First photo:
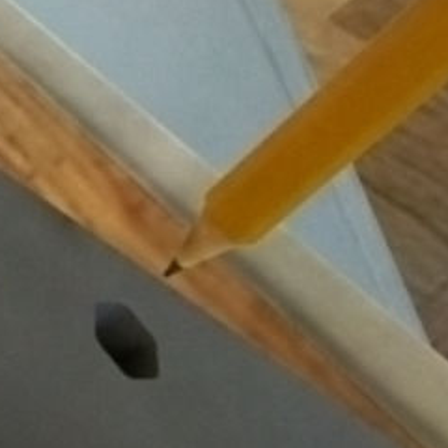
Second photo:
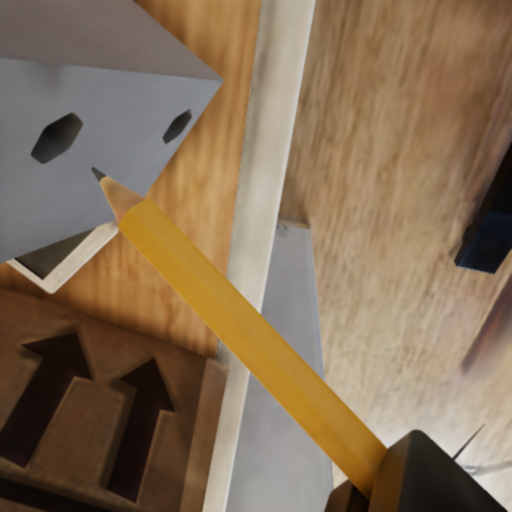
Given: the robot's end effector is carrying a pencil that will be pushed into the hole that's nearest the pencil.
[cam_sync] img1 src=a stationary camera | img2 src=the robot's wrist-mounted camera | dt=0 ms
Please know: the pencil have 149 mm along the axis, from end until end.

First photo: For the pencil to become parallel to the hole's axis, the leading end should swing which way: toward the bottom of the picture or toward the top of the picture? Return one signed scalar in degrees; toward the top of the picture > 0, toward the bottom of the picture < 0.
6
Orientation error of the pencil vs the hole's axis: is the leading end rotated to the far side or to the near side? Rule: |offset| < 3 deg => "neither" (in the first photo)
far side
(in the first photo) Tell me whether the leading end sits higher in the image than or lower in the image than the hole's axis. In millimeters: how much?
higher, 3.9 mm
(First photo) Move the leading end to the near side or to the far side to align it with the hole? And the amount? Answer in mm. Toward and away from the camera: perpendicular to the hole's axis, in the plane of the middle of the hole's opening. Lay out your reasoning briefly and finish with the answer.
The first photo: leading end at (165, 275), hole at (127, 340)
The second photo: leading end at (92, 167), hole at (57, 138)
Let g be the gap along the axis, d the offset away from the first photo's camera, and s the offset downward in the first photo
s ≈ -3.9 mm
In the first photo it looks 8.1 mm out along the axis: 0.85 g + 0.52 d + 0.01 s = 8.1
In the second photo it looks -0.2 mm across the axis (down is positive): -0.98 d + 0.19 s = -0.2
Solving: g = 9.9 mm, d = -0.6 mm
Answer: far side, 0.6 mm
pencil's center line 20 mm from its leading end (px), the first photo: (279, 174)
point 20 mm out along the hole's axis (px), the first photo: (251, 258)
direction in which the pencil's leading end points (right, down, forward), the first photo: [-0.53, 0.54, 0.66]
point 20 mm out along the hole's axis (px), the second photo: (139, 211)
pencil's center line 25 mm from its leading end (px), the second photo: (188, 271)
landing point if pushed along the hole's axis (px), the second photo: (50, 130)
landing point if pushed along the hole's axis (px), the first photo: (107, 315)
